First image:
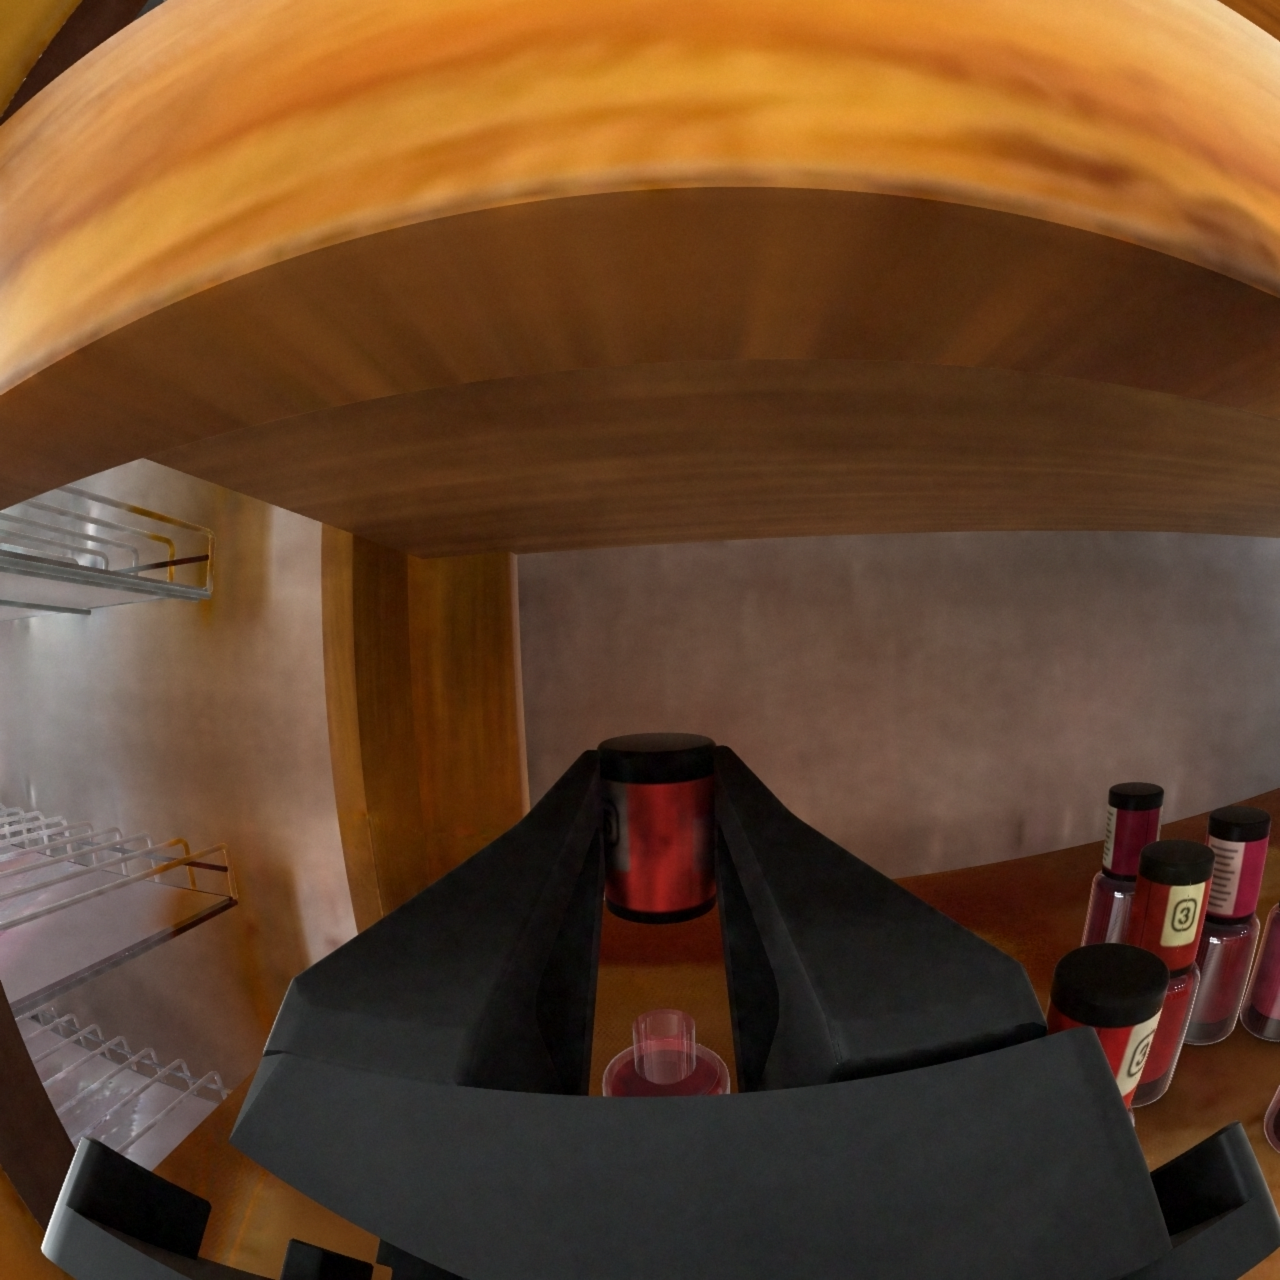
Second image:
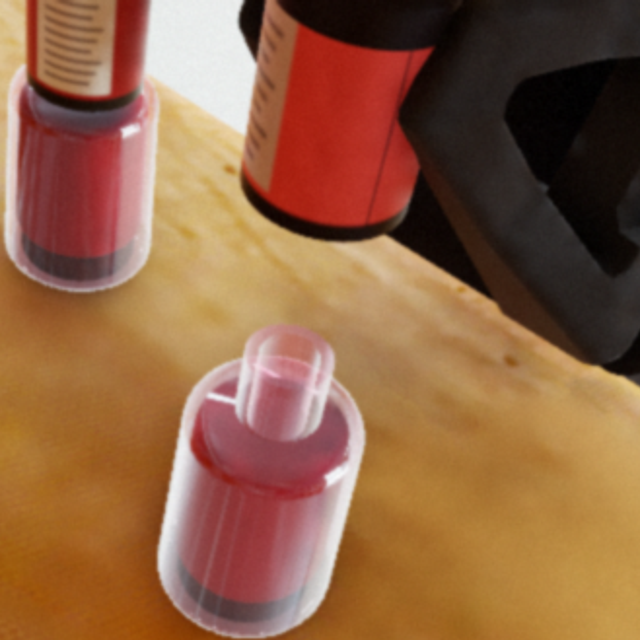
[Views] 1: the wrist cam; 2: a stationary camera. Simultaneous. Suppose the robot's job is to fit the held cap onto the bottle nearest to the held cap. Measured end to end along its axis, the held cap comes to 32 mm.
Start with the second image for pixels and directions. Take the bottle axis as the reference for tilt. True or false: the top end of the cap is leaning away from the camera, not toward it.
True
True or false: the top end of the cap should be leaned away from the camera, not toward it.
False
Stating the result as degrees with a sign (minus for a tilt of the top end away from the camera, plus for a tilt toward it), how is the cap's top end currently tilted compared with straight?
-2°
